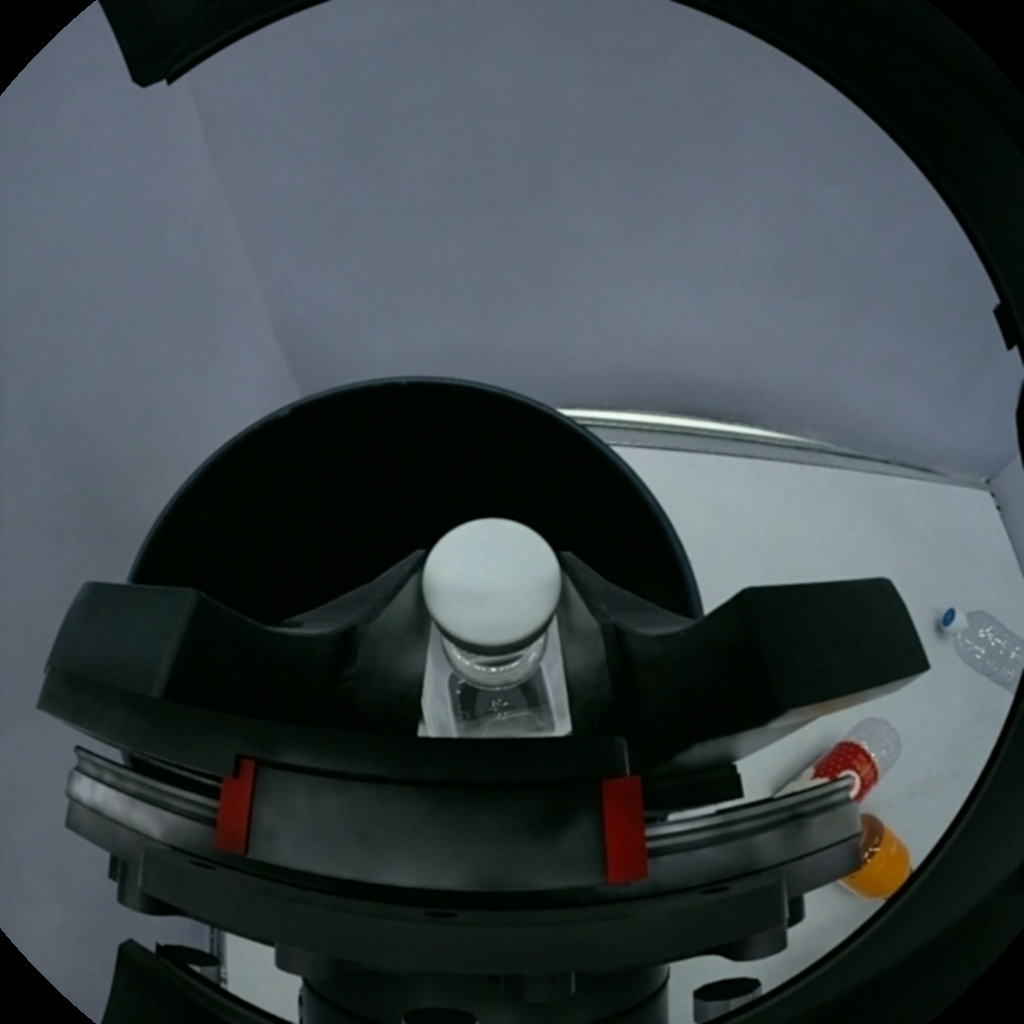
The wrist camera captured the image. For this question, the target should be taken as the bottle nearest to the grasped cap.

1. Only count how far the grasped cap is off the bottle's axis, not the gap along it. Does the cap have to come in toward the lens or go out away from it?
in

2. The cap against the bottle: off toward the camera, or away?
away

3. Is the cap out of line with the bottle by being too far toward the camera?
No

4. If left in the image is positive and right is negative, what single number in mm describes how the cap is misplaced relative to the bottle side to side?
-0.9 mm

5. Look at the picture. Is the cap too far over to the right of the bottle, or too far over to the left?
right
